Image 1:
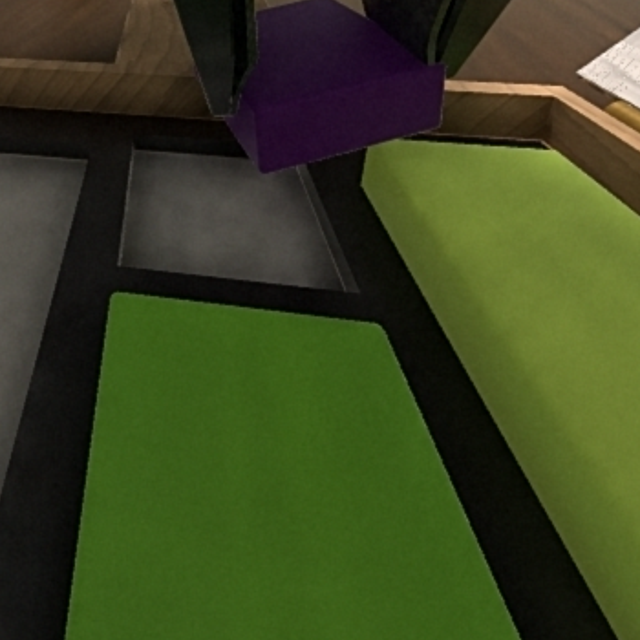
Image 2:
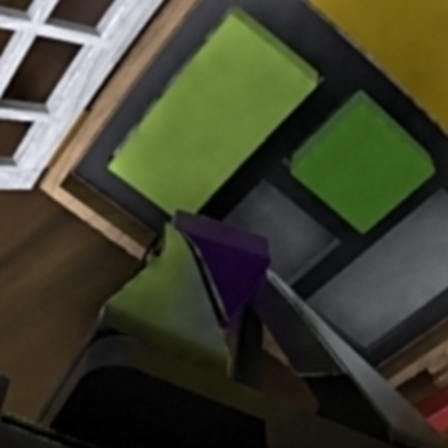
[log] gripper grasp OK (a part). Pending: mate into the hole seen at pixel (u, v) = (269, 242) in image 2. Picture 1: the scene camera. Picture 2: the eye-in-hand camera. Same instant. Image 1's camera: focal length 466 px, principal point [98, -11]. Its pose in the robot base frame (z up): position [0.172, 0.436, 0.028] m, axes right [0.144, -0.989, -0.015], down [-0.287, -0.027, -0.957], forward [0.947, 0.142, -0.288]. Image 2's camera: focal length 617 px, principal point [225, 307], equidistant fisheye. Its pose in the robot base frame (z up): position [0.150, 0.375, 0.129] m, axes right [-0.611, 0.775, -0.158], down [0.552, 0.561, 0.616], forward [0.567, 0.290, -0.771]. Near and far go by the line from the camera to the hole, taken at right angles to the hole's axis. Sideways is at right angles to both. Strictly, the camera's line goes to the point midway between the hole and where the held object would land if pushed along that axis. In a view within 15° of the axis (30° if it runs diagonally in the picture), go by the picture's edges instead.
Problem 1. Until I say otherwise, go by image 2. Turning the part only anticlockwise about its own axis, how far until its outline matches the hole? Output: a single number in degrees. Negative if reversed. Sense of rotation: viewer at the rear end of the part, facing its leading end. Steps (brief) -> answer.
Across its leading end, its midline runs from [160, 246] to [250, 273]
Matched to the hole, that would run from [166, 236] to [243, 283]
So it's rolled about 16° anticlockwise
Final answer: -16

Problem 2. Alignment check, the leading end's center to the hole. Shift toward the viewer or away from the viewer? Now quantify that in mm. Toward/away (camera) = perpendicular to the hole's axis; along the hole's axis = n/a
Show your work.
Image 2: leading end at [206, 260], hole at [269, 242]
Image 1: leading end at [300, 99], hole at [222, 195]
Let g be the gap along the axis, d the offset away from image 2's camera, and s the offset to the right in image 2
s ≈ -16.5 mm
In image 2 it looks 8.2 mm out along the axis: 0.54 g + 0.84 d + 0.07 s = 8.2
In image 1 it looks 17.0 mm out along the axis: 0.77 g + 0.52 d - 0.37 s = 17.0
Solving: g = 11.7 mm, d = 3.6 mm
Final answer: toward, 3.6 mm

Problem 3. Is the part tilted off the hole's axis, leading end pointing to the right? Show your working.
Leading end at [206, 260]
10 mm back along its center line: [206, 281]
If it were straight, that would be at [199, 280]
The difference has a component of 6.8 px to the right
At about 3.7 px/mm, that's 6.8 / 3.7 = 1.8 mm
Its rear end leans asin(1.8 / 10) = 10° that way, so its leading end points to the left
Final answer: no
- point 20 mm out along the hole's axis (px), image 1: [230, 80]
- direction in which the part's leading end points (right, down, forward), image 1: [0.18, 0.92, 0.35]
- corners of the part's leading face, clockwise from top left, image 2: [176, 206], [269, 236], [232, 307], [145, 282]
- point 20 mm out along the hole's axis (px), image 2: [262, 282]
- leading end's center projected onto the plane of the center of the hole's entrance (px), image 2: [213, 238]
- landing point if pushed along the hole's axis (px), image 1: [292, 159]

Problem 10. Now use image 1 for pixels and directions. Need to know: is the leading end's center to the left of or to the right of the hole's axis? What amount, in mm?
right, 10.3 mm

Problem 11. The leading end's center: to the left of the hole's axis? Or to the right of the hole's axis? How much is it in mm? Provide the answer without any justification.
right, 10.3 mm

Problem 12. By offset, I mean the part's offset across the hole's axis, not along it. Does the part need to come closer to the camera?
Yes.

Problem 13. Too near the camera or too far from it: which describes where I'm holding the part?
Too far from it.
